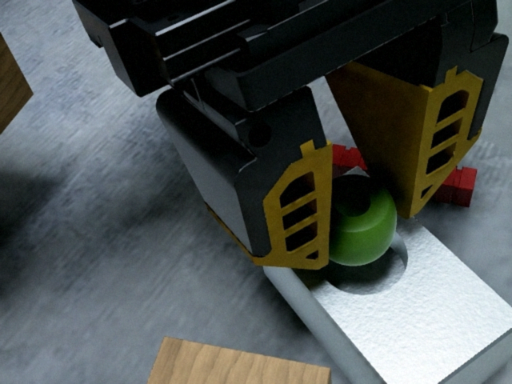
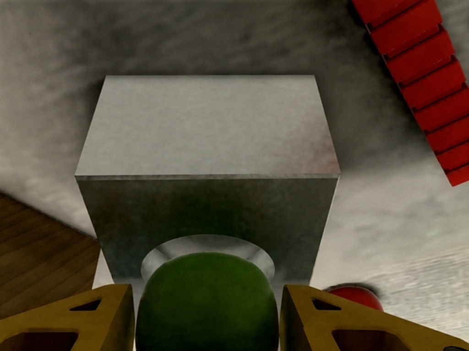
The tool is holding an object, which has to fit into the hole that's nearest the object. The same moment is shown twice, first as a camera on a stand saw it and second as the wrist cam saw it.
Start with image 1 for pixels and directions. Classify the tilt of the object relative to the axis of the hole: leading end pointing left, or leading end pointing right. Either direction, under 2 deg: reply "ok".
ok
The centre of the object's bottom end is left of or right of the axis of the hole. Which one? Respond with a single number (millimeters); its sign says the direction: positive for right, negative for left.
-3.1
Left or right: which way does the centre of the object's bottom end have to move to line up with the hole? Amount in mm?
Right, 3.1 mm
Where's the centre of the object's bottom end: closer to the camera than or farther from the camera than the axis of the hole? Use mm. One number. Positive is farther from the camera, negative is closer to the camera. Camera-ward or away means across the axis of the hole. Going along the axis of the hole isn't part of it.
+4.4
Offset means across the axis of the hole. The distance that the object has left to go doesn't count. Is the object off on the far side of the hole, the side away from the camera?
Yes
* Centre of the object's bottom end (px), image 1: x=352, y=236
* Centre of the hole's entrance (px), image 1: x=361, y=254
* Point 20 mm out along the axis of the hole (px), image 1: x=361, y=220
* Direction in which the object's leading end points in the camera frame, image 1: [0.12, 0.61, 0.78]
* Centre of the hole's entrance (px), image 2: x=208, y=273
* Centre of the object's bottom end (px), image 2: x=209, y=279
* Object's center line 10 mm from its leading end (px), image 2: x=208, y=323
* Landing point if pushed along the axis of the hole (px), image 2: x=209, y=261
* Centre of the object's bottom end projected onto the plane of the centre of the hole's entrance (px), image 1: x=352, y=244
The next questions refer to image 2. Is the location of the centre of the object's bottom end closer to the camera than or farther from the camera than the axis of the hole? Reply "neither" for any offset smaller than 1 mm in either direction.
Closer
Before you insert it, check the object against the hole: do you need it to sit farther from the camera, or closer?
Farther
